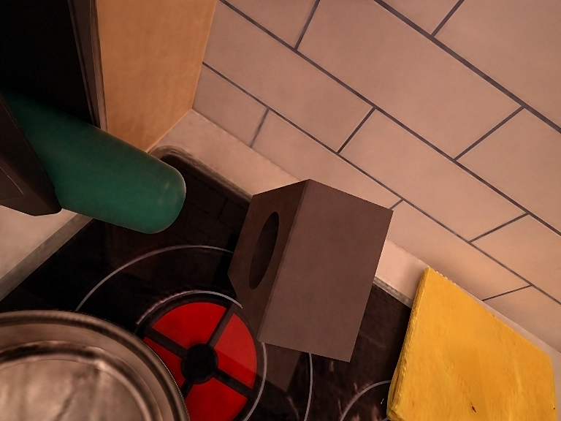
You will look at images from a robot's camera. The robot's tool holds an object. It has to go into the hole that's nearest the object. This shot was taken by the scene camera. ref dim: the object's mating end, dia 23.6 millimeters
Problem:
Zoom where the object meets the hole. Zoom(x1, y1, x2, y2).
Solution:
zoom(0, 50, 320, 370)
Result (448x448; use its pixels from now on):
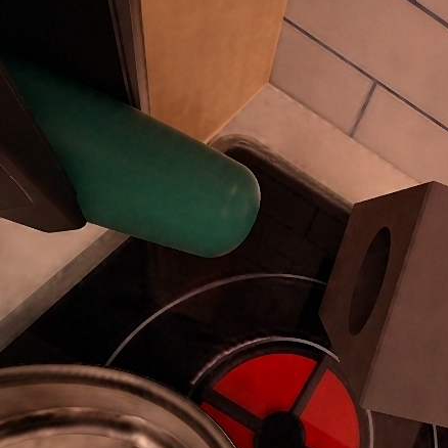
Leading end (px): (254, 222)
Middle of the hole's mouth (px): (368, 279)
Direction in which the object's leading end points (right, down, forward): [0.86, 0.38, 0.34]
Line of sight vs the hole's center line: 77 degrees
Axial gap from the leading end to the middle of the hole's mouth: 28.3 mm
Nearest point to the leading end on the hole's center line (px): (245, 241)
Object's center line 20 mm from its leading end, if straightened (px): (164, 193)
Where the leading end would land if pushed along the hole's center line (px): (367, 258)
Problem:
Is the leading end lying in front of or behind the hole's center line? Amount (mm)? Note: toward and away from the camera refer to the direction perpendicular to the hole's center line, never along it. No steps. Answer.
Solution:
8.4 mm behind
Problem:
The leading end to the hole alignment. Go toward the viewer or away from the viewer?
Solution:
Toward
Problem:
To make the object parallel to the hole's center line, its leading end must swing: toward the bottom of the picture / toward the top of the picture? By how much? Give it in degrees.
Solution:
4 degrees up
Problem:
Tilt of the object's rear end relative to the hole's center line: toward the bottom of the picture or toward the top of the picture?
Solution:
Up
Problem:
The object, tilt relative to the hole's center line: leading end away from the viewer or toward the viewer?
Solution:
Away
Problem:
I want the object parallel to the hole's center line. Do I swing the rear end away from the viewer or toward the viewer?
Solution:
Away
